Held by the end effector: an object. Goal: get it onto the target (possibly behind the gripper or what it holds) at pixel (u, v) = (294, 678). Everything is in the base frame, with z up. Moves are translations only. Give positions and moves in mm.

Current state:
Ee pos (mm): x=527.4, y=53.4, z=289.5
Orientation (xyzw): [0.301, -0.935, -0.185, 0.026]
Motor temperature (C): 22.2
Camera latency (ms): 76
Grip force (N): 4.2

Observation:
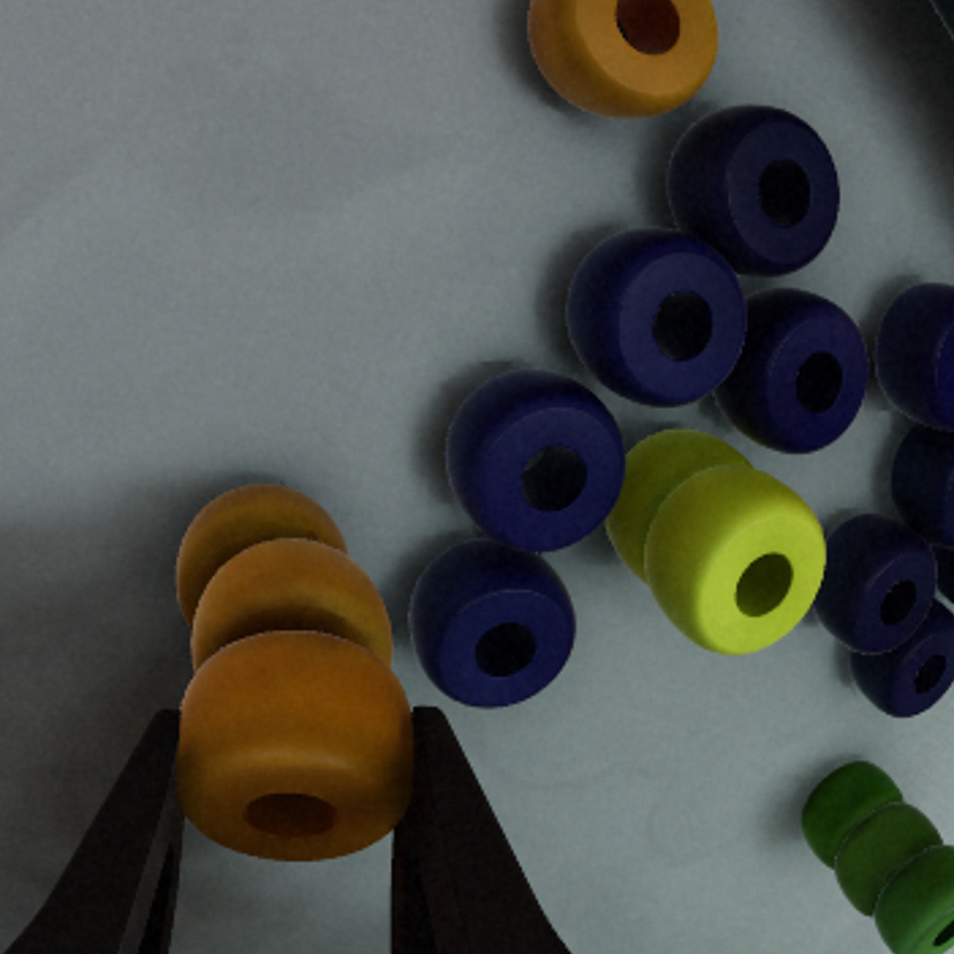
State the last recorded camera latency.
76 ms
